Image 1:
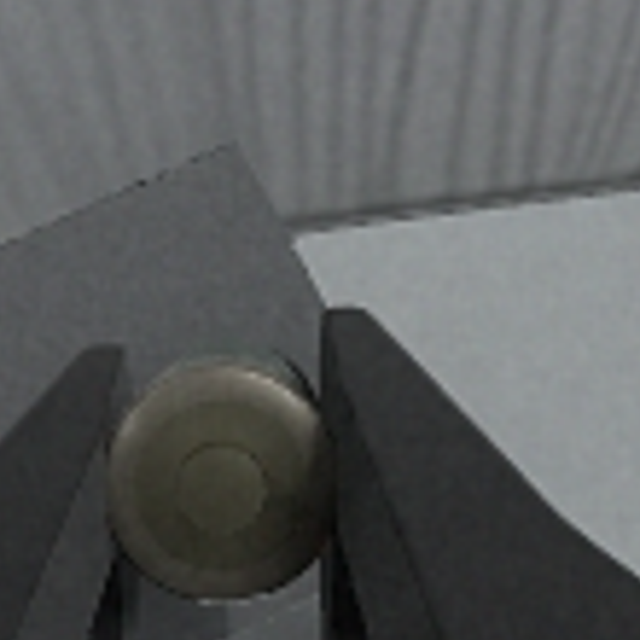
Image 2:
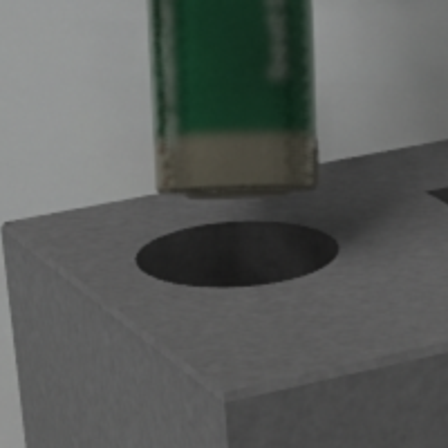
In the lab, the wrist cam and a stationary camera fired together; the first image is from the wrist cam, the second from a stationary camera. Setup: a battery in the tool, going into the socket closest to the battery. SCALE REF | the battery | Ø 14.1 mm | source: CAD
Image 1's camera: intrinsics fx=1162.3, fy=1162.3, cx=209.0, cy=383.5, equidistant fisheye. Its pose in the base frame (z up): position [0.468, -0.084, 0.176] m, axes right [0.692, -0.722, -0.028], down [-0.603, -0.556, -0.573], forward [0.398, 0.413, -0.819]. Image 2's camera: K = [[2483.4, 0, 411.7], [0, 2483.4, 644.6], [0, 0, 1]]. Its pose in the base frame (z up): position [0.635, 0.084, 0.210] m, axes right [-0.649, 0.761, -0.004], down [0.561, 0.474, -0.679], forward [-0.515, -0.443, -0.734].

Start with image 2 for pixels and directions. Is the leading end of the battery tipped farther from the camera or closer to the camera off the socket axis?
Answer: Closer
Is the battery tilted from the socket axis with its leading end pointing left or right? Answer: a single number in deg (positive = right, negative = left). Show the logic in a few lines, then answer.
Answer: Leading end at [238, 197]
10 mm back along its center line: [233, 78]
If it were straight, that would be at [230, 81]
The difference has a component of 3.1 px right
At about 11.88 px/mm, that's 3.1 / 11.88 = 0.3 mm
Its rear end leans asin(0.3 / 10) = 2° that way, so its leading end points left
=> -2
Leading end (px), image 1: [230, 408]
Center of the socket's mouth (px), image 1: [234, 421]
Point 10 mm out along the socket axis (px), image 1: [234, 396]
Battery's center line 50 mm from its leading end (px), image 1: [220, 489]
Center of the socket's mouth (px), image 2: [237, 253]
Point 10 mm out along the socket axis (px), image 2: [229, 140]
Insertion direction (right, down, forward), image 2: [0.03, 0.88, 0.47]
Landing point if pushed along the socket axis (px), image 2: [242, 253]
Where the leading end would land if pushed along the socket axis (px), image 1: [230, 419]
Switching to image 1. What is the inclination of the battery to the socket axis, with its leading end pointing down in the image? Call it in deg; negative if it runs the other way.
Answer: -20
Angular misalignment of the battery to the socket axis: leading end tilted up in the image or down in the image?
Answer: Up
